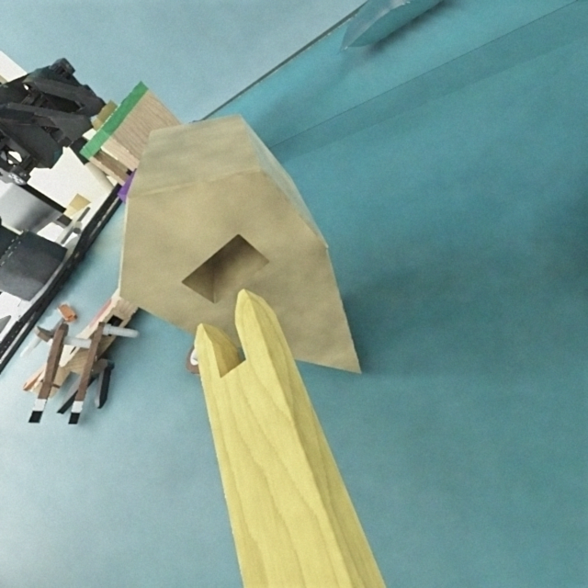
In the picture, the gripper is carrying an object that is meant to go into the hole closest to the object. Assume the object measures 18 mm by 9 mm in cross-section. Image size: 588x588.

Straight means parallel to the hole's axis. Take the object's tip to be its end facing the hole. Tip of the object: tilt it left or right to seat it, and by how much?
Right by 9°
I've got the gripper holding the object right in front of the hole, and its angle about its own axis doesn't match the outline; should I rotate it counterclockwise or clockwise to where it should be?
Rotate it 2° clockwise.
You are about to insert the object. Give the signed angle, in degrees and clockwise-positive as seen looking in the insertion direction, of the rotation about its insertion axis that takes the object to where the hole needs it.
+2°
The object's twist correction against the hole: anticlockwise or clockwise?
The twist correction is clockwise.
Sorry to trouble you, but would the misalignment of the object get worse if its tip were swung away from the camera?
No
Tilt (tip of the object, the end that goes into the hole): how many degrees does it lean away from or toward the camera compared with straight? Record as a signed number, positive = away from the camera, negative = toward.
-9°
